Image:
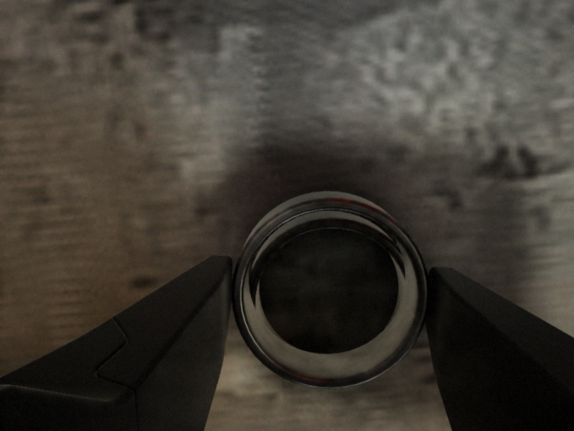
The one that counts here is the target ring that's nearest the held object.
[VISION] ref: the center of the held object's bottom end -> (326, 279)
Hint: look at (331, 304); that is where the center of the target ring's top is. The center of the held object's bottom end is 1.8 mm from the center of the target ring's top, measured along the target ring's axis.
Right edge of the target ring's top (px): (419, 287)
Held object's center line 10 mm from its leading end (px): (329, 293)
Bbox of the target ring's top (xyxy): [244, 218, 419, 387]
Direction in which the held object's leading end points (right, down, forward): [0.01, -0.16, 0.99]
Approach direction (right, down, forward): [0.02, -0.15, 0.99]
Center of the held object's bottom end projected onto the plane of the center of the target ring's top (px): (326, 277)
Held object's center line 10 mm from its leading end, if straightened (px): (329, 293)
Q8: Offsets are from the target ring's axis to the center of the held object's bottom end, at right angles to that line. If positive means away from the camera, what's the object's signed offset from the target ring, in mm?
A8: -6.2 mm
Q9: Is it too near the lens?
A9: Yes
